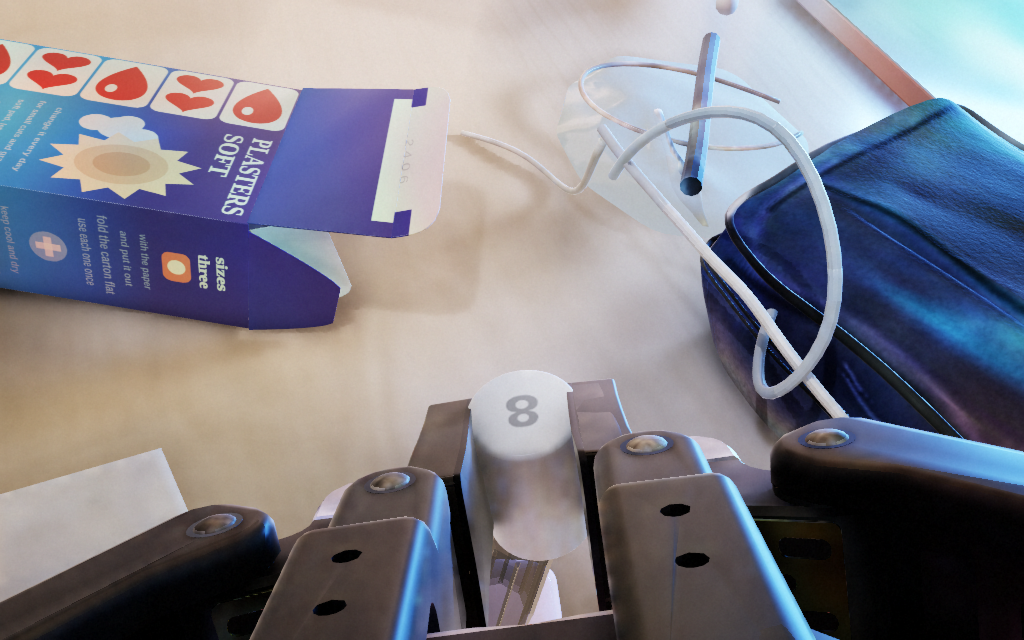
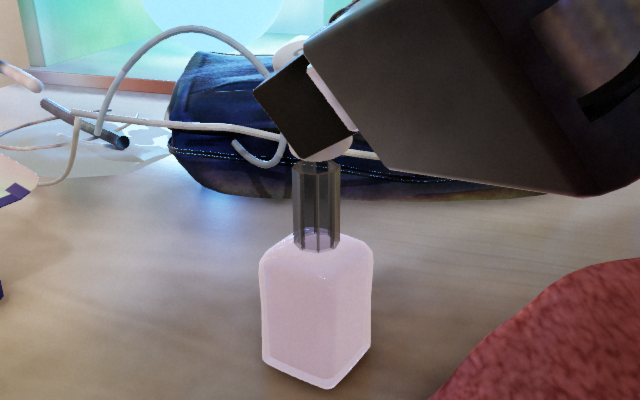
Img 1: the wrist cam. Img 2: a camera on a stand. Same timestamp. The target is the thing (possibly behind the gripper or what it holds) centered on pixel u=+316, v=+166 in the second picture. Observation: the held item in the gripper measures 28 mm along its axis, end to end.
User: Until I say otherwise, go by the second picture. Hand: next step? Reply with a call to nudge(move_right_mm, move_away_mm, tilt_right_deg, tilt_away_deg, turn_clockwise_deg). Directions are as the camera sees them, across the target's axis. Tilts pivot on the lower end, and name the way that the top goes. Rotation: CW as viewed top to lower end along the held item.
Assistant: nudge(-1.3, -2.2, 8, 15, 0)
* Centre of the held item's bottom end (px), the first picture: (541, 514)
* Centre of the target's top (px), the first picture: (520, 534)
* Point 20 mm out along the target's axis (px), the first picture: (542, 462)
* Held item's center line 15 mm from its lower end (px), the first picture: (531, 461)
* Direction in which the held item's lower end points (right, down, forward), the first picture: [0.13, 0.70, 0.71]
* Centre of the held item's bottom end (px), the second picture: (320, 143)
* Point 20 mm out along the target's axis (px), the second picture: (315, 96)
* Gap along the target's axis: 6.1 mm
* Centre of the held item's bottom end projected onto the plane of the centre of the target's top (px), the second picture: (320, 163)
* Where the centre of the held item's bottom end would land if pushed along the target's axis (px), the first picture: (534, 535)
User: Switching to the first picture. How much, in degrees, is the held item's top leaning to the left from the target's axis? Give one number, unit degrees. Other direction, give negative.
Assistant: 16
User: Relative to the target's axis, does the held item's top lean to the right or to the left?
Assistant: Left
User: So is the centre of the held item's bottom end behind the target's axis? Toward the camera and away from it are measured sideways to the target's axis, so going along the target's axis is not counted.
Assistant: Yes
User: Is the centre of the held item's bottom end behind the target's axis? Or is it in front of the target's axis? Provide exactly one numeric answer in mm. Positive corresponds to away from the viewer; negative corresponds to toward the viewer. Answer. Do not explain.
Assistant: 0.9
